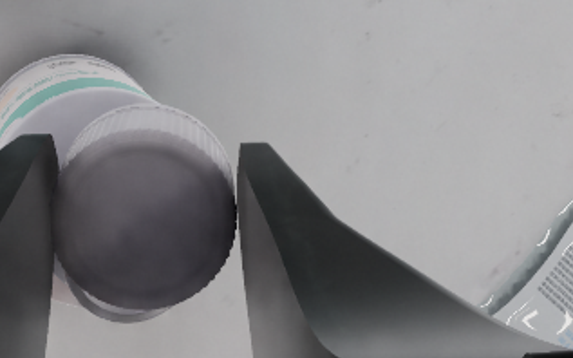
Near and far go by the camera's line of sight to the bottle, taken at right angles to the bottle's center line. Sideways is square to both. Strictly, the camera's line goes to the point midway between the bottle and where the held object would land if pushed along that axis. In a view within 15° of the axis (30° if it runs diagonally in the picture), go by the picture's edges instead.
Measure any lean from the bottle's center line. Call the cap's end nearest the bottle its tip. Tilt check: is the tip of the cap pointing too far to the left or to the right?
right
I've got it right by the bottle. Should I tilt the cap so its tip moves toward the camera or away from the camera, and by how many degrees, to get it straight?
Tip toward the camera, 7°
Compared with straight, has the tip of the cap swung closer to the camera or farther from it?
farther
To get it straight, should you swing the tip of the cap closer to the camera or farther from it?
closer
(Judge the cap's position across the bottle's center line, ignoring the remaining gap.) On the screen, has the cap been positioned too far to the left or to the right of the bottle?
It has been positioned too far to the right.
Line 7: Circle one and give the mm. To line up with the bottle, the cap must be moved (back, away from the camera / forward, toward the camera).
Back, away from the camera, 10.2 mm
